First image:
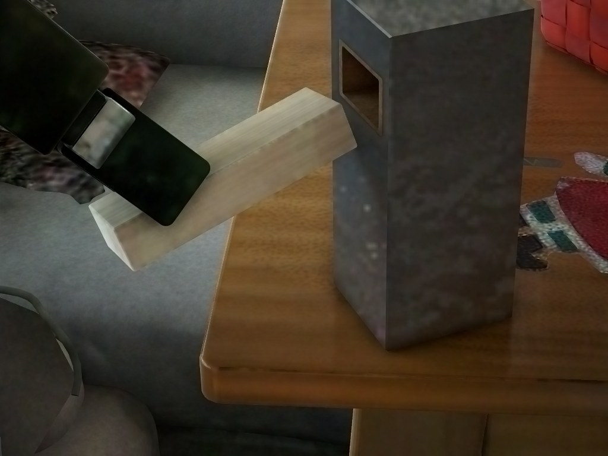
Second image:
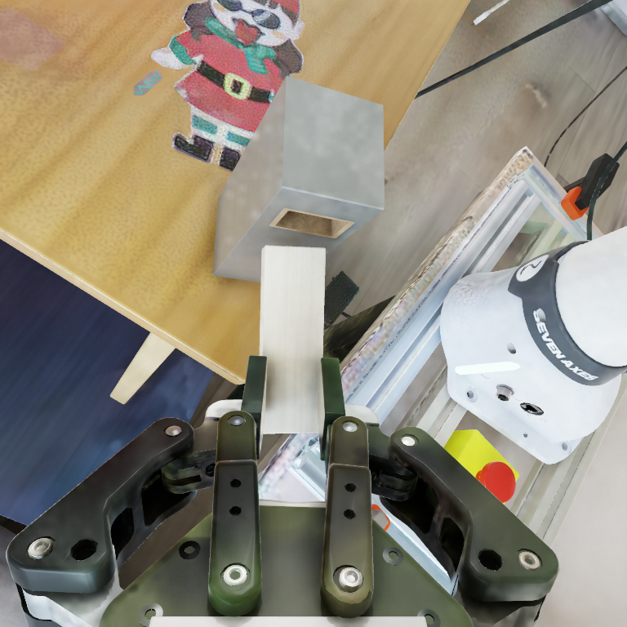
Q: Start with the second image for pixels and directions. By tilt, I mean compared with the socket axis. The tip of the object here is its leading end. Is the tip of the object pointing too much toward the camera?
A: Yes

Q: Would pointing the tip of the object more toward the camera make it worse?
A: Yes

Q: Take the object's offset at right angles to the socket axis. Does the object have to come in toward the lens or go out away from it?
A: in

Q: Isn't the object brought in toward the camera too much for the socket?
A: No

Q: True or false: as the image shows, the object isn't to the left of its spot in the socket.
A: False

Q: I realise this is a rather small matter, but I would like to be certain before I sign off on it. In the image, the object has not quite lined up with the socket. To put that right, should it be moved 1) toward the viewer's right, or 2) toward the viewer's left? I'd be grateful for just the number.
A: 1
